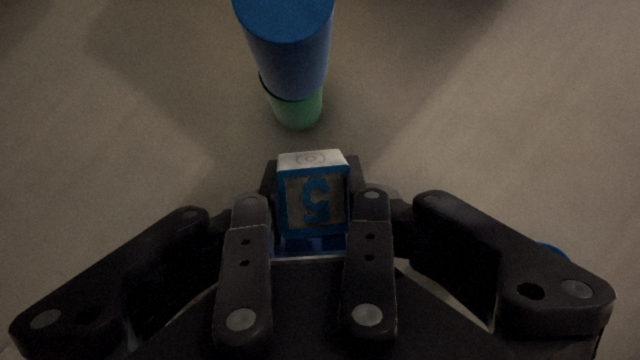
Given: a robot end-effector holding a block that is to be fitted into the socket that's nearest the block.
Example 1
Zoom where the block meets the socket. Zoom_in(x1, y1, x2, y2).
zoom_in(250, 130, 400, 280)
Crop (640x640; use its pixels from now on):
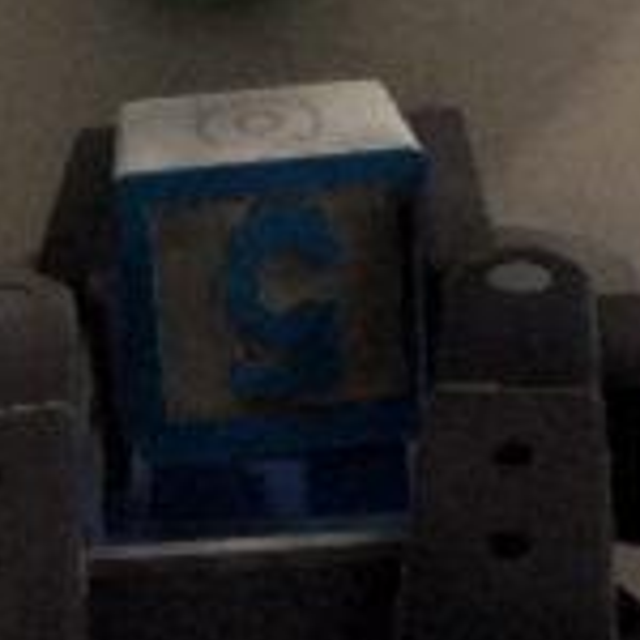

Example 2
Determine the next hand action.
Swing the block's tail end 3 degrees right and 13 degrees to the near side, pivoting on its leading end. Twist it 4 degrees clockwise, as seen from its tail end. Shift the block 2.6 mm to the far side. Then push it straight in.

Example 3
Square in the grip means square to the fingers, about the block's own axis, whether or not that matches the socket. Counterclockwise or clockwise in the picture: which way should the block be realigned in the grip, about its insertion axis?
clockwise

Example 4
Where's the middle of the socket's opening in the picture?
(277, 421)

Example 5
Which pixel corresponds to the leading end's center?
(279, 393)

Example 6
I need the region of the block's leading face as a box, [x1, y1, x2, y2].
[140, 329, 439, 470]

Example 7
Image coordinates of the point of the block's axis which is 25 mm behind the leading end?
(260, 166)

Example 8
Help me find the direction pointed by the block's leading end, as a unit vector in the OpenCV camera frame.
[0.07, 0.95, 0.30]

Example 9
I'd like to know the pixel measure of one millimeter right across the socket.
9.2

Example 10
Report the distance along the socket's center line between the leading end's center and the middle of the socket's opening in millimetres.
5.6 mm

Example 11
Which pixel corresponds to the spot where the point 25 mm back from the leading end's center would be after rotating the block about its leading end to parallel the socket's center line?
(273, 186)

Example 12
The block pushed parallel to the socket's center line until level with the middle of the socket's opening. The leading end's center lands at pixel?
(281, 435)
